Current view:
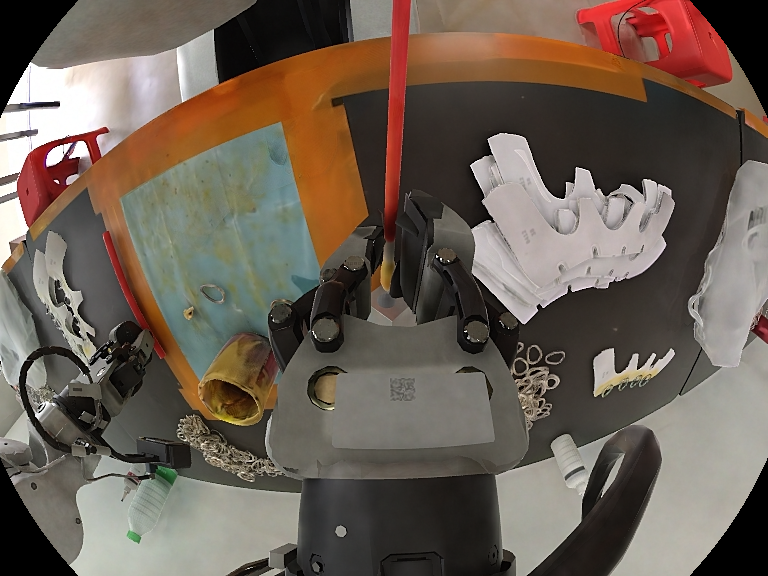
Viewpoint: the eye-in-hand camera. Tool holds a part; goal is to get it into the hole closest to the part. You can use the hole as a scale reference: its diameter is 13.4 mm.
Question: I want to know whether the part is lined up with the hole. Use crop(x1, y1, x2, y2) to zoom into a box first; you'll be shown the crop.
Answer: crop(330, 230, 430, 330)
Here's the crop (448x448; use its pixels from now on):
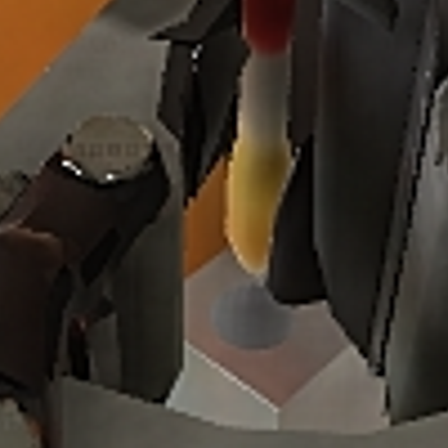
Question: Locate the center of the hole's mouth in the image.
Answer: (253, 316)
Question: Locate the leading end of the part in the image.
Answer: (256, 274)
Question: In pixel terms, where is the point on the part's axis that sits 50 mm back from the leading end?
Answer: (269, 32)
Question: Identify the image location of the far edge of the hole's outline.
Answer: (255, 284)
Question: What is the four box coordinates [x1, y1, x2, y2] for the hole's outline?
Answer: [210, 284, 297, 350]
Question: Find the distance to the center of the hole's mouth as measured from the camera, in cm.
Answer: 20.0 cm
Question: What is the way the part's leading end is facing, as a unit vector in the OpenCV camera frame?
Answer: [-0.02, 0.61, 0.80]
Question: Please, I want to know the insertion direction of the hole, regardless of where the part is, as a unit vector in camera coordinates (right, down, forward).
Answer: [-0.02, 0.69, 0.73]
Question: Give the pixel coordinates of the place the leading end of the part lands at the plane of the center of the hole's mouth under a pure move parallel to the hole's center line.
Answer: (255, 300)
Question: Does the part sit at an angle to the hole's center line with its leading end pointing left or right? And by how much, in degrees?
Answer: left, 0.5°
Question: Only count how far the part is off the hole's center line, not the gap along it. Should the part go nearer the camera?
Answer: Yes
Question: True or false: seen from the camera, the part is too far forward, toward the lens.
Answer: False
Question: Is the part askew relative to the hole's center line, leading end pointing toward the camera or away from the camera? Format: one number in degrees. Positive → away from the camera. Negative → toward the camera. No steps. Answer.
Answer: 6.2
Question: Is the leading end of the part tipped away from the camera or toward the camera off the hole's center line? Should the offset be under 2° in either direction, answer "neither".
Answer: away
